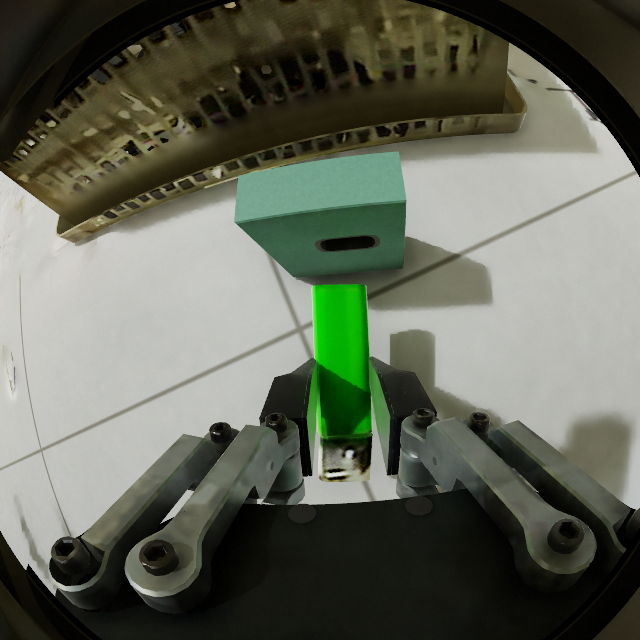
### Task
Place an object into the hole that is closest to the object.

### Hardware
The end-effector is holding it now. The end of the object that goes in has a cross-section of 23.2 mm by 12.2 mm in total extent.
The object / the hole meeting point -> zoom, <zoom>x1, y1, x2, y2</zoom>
<zoom>170, 220, 510, 560</zoom>
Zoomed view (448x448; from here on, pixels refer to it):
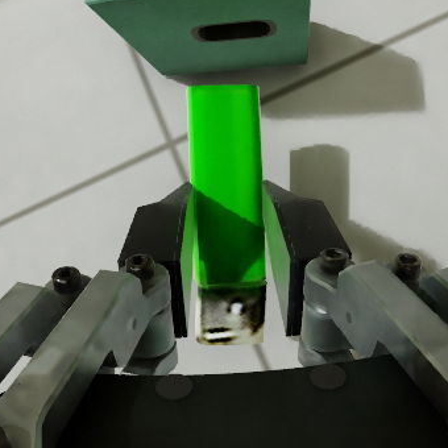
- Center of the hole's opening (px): (234, 31)
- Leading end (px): (222, 88)
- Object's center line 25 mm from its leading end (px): (225, 166)
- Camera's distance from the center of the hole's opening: 15.3 cm
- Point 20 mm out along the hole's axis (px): (236, 86)
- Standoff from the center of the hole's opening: 22.2 mm
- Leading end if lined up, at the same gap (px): (237, 92)

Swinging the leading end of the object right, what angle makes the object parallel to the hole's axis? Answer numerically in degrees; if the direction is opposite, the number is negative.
0

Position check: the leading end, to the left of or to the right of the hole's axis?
Left

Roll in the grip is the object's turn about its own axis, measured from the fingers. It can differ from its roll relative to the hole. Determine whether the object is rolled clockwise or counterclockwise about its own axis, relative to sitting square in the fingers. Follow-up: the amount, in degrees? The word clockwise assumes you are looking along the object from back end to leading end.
8 degrees clockwise

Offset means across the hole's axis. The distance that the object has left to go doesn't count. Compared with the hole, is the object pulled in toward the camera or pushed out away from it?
Pulled in

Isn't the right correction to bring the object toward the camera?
No

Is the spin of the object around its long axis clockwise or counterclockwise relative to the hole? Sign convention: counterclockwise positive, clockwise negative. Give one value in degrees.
-18

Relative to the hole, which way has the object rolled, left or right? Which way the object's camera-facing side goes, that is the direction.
Right

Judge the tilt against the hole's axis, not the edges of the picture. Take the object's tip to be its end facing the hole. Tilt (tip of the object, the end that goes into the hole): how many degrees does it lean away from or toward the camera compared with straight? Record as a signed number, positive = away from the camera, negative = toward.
-6°
